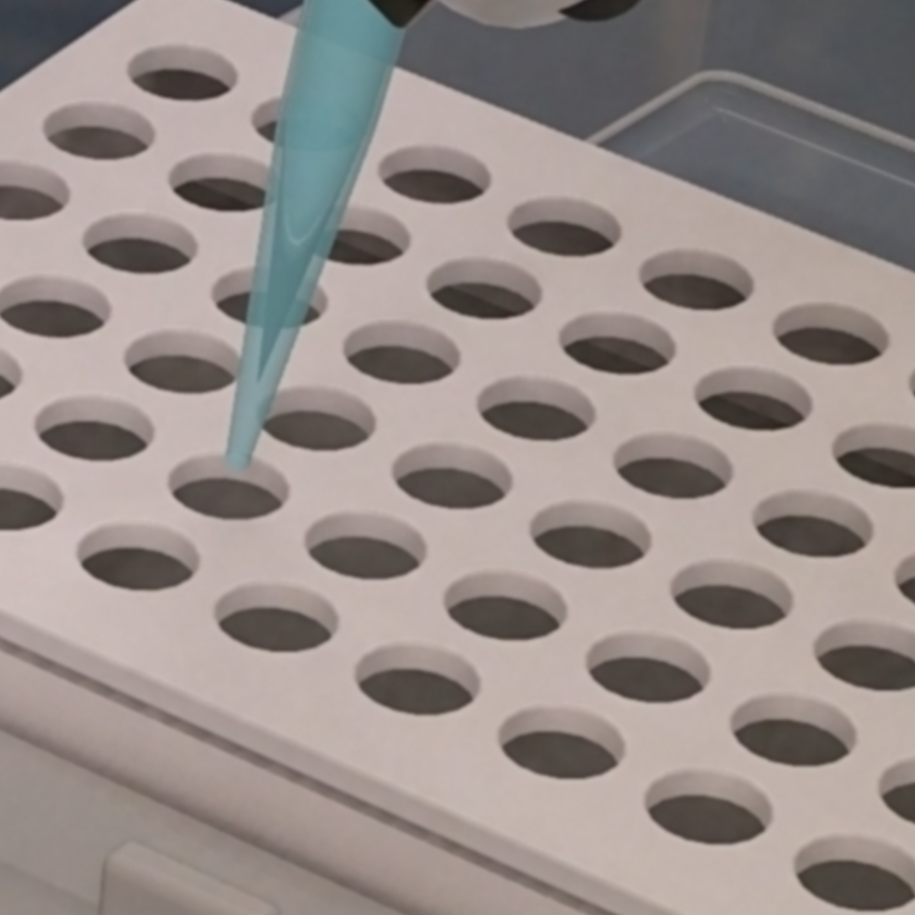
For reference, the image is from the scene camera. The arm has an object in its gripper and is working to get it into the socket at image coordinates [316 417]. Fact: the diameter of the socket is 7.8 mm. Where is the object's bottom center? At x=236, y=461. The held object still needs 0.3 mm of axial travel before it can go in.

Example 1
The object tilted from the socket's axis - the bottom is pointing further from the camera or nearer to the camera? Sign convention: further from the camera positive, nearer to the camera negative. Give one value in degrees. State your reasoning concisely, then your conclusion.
If it were straight, the object would be seen about 57° from end-on
It's seen about 46° from end-on
Its top leans 57 - 46 = 11° nearer to the camera, so its bottom points further from the camera
Answer: 11
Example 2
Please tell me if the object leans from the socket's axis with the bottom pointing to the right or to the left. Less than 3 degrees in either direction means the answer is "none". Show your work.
Bottom at x=236, y=461
30 mm back along its center line: x=323, y=127
If it were straight, that would be at x=278, y=62
The difference has a component of 52.0 px to the right
At about 16.05 px/mm, that's 52.0 / 16.05 = 3.2 mm
Its top leans asin(3.2 / 30) = 6° that way, so its bottom points to the left
Answer: Left
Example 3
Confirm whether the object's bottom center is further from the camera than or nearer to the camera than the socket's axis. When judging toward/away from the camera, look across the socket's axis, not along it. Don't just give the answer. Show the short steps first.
Bottom at x=236, y=461, socket at x=316, y=417
Gap along the axis ≈ 0.3 mm
Pushed straight in, it lands at x=236, y=465
Its miss has a component of 56.1 px nearer to the camera
Scale that way ≈ 8.29 px/mm
Offset = 56.1 / 8.29 = 6.8 mm
Answer: Nearer
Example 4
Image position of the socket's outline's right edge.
x=375, y=423
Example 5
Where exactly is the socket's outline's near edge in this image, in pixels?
x=313, y=449
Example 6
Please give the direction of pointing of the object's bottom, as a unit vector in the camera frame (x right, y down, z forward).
[-0.15, 0.68, 0.72]
